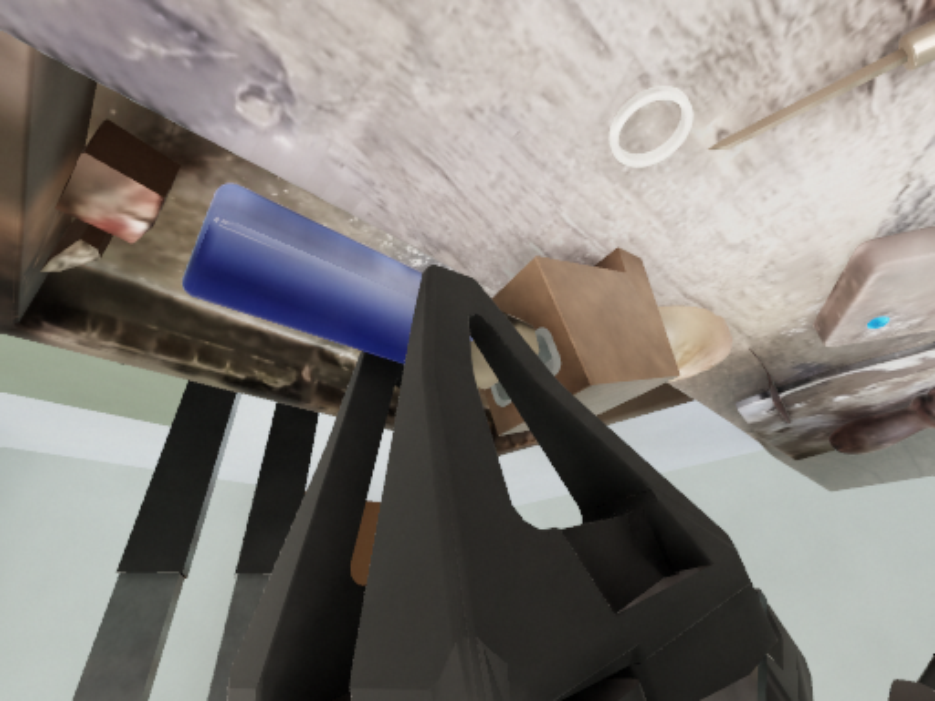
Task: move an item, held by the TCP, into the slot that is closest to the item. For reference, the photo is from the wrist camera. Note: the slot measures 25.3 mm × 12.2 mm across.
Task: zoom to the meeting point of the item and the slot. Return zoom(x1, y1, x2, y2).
zoom(210, 210, 630, 630)
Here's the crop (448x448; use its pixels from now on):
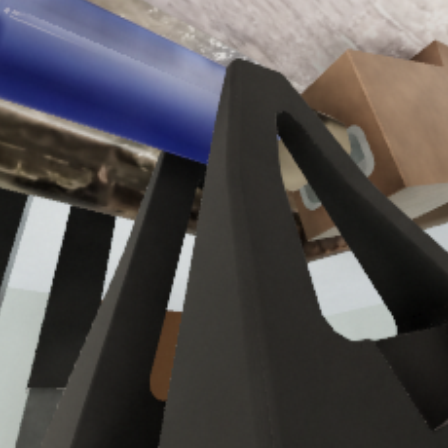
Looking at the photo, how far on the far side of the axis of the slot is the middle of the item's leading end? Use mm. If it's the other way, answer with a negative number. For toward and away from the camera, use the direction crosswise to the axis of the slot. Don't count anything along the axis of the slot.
-0.9
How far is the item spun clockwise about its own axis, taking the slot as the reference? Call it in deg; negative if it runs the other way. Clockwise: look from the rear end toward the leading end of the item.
-4
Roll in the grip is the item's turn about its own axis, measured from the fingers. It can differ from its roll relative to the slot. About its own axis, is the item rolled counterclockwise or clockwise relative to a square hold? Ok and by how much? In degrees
counterclockwise, 1 deg
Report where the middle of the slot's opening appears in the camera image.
[331, 169]
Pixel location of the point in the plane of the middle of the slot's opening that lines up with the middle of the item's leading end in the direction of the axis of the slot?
[332, 158]
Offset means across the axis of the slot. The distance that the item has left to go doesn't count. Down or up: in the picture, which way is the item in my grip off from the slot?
up
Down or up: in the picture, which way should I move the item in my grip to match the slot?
down
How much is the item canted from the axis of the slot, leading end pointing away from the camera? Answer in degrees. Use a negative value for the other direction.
0
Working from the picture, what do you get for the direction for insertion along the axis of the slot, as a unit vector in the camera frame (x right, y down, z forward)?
[0.79, -0.01, 0.62]
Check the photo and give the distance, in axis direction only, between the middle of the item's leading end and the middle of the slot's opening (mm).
4.8 mm
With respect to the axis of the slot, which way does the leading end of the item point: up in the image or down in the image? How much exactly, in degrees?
down, 18 deg
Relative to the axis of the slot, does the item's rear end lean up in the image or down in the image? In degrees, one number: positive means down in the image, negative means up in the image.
-18
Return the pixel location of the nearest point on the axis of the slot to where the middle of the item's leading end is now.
[318, 170]
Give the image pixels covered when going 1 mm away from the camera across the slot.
2.6
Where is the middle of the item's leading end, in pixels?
[320, 158]
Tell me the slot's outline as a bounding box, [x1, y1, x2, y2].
[301, 133, 366, 203]
